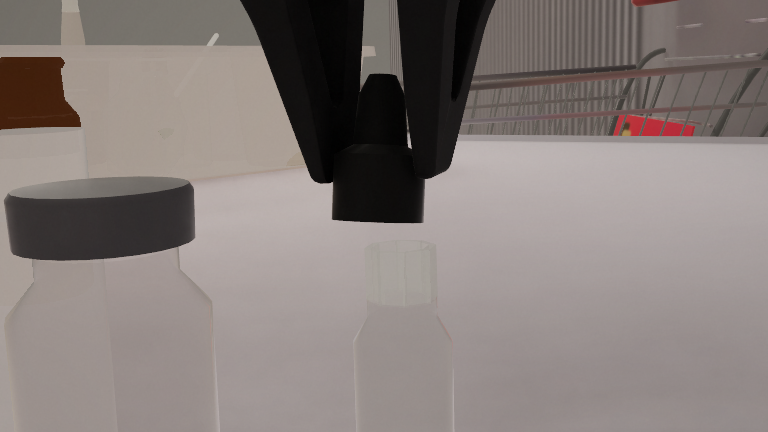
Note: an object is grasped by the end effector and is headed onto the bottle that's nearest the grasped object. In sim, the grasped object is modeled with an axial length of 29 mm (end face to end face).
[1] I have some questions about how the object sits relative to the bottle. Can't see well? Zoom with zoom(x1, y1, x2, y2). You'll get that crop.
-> zoom(170, 50, 450, 330)
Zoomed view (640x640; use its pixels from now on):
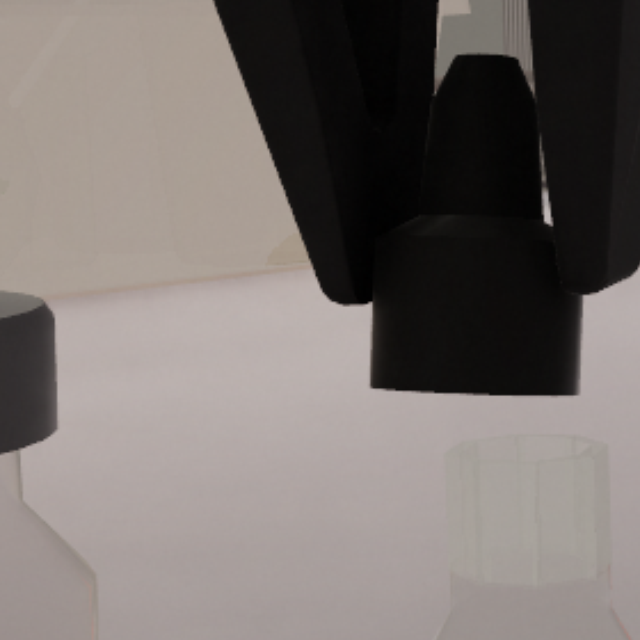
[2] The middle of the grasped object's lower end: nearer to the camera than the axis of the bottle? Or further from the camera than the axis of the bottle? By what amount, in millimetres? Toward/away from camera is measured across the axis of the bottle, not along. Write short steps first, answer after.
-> Bottom at (474, 392), bottle at (525, 447)
Gap along the axis ≈ 4.3 mm
Pushed straight on, it lands at (475, 440)
Its miss has a component of 8.4 px further from the camera
Scale that way ≈ 2.22 px/mm
Offset = 8.4 / 2.22 = 3.8 mm
Final answer: further, 3.8 mm
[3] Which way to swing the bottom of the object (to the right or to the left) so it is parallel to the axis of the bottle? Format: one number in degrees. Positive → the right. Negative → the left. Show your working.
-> Bottom at (474, 392)
20 mm back along its center line: (479, 163)
If it were straight, that would be at (467, 162)
The difference has a component of 11.5 px to the right
At about 11.56 px/mm, that's 11.5 / 11.56 = 1.0 mm
Its back end leans asin(1.0 / 20) = 3° that way, so its bottom points to the left
Final answer: +3
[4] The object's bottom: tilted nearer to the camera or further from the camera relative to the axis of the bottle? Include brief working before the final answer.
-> If it were straight, the object would be seen about 80° from end-on
It's seen about 88° from end-on
Its back end leans 88 - 80 = 8° further from the camera, so its bottom points nearer to the camera
Final answer: nearer
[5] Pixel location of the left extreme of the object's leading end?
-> (368, 390)
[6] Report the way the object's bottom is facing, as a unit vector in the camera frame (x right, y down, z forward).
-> [-0.02, 1.00, 0.02]
